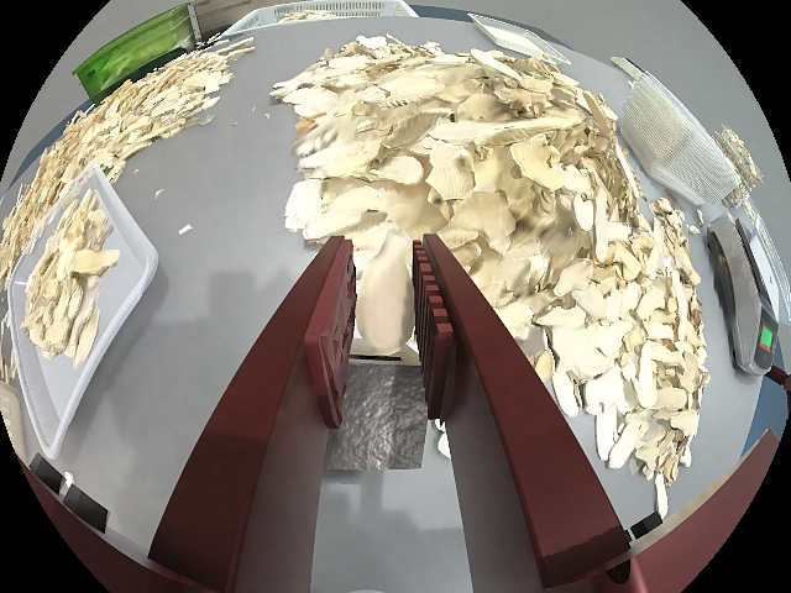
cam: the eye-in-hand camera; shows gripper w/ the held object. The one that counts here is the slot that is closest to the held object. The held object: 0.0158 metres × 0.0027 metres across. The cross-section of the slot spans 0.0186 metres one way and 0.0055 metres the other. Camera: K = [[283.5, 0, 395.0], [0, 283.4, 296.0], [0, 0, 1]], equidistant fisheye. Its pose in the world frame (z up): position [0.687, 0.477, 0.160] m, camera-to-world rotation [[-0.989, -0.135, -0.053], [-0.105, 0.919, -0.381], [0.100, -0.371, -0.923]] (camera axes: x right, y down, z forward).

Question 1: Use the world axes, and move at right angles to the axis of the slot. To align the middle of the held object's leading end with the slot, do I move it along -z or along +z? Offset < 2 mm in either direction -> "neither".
-z
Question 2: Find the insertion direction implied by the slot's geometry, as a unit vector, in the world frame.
[-0.05, 0.92, -0.38]
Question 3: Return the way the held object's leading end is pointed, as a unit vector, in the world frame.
[-0.02, 0.99, -0.16]
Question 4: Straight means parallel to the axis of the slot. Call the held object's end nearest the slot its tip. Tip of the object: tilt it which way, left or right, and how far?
2° to the right
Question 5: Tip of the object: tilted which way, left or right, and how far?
2° to the left
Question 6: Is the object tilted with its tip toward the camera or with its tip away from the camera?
It's tilted 13° with its tip toward the camera.
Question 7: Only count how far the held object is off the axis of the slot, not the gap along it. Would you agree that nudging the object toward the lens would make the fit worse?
Yes
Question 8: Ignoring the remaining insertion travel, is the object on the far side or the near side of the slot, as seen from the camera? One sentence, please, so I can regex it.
It is on the near side.
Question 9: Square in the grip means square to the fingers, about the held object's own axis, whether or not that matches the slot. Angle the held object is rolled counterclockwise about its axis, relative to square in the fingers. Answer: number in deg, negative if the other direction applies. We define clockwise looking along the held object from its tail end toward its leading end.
+7
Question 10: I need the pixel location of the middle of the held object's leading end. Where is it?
[382, 355]
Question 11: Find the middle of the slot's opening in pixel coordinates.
[369, 357]
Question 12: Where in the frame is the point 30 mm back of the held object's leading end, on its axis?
[394, 243]
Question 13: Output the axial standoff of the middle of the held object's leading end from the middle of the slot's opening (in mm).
2.2 mm
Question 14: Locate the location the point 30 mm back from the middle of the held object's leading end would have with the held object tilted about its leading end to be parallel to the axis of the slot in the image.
[393, 235]
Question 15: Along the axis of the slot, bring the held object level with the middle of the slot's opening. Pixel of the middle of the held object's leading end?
[382, 363]
